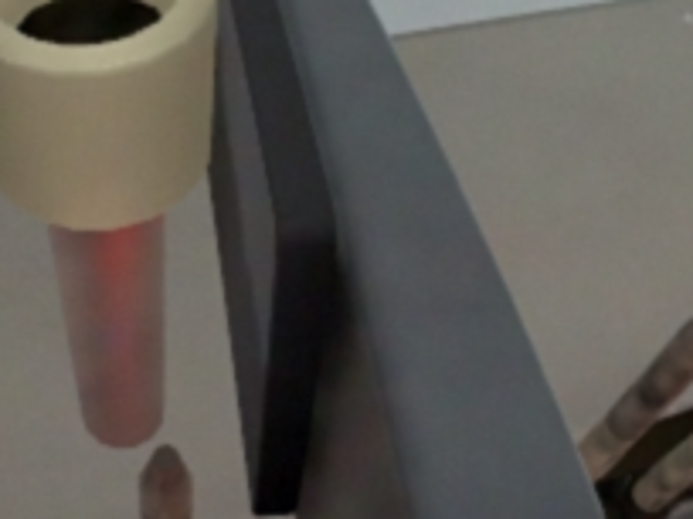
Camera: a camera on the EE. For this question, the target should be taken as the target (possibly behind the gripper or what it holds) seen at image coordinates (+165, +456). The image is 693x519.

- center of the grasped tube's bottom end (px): (123, 410)
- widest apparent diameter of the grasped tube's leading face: 83 px
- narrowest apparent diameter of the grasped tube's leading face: 75 px
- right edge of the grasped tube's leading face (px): (165, 407)
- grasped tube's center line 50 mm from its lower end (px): (106, 225)
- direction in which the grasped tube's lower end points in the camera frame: [0.02, 0.56, 0.83]
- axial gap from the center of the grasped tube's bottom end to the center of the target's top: 6.1 mm
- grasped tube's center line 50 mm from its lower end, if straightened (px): (103, 220)
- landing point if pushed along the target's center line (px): (124, 425)

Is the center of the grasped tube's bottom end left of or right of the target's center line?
left

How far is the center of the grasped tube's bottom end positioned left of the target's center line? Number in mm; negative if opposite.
5.8

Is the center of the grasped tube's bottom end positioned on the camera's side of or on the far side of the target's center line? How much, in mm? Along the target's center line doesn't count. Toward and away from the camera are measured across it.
far side, 5.5 mm

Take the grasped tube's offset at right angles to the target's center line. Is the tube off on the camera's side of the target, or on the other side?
the other side

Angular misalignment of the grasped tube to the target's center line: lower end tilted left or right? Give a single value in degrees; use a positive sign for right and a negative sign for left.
0

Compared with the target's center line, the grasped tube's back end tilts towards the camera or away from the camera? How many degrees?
towards, 1 degree
